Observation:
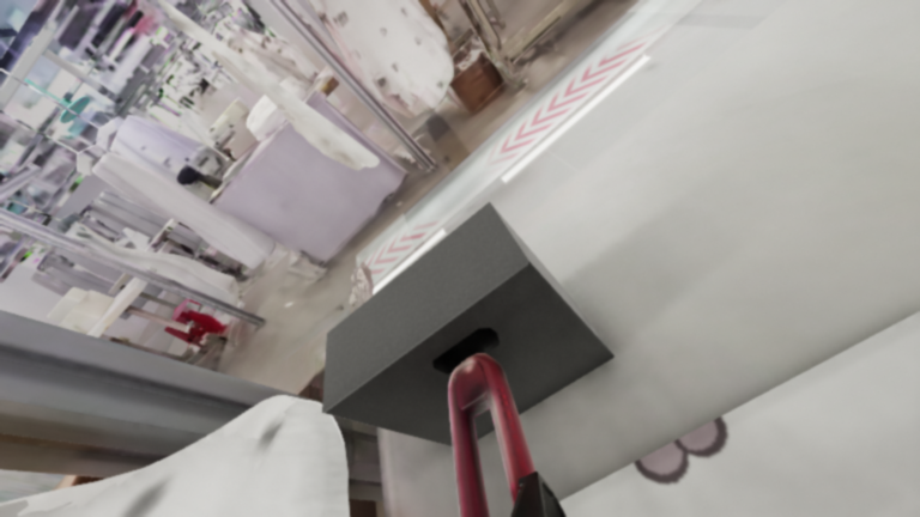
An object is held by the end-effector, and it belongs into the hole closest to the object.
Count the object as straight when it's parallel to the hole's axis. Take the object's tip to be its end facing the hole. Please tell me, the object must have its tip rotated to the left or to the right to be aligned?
To the left.
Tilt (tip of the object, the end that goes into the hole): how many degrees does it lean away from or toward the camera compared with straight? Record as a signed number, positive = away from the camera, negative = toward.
5.7°
